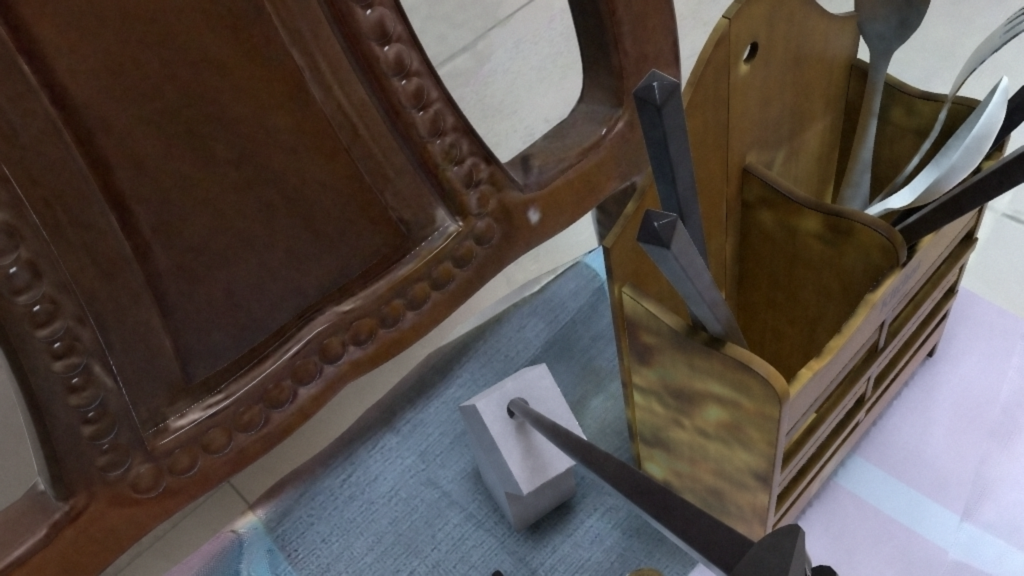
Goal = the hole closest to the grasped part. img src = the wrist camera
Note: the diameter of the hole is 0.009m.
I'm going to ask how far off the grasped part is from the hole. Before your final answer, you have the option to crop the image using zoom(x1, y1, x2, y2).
zoom(470, 350, 570, 450)
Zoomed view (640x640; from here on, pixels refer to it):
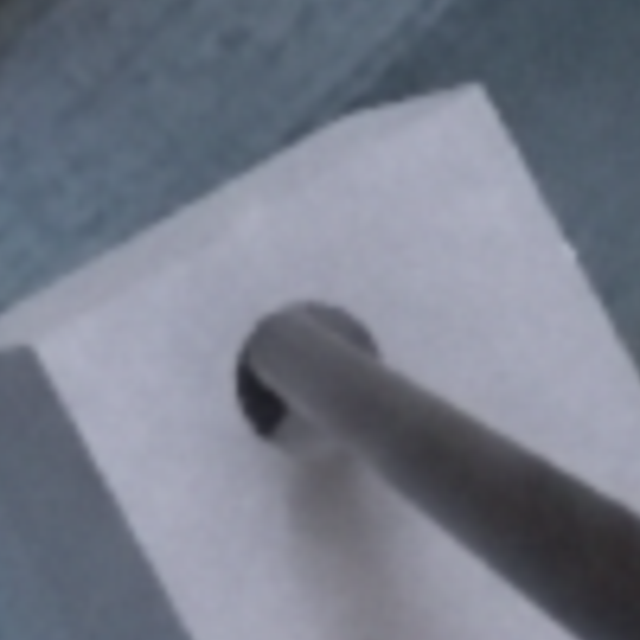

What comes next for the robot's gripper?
Swing the grasped part's back end 8.1° up in the image and 5.8° away from the camera, pivoting on its leading end. Move the grasped part 2 mm down in the image and 2 mm away from the camera. Then push it straight in.
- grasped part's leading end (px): (282, 347)
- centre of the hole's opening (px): (310, 379)
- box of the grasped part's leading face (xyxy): [243, 309, 320, 386]
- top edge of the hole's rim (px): (303, 300)
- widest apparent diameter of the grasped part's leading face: 78 px
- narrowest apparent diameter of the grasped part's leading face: 75 px
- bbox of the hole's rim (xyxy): [235, 301, 385, 457]
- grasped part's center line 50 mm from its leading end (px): (456, 470)
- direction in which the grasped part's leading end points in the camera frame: [-0.17, 0.01, 0.98]
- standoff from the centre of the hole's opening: 1 mm
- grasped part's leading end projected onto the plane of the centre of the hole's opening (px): (278, 348)
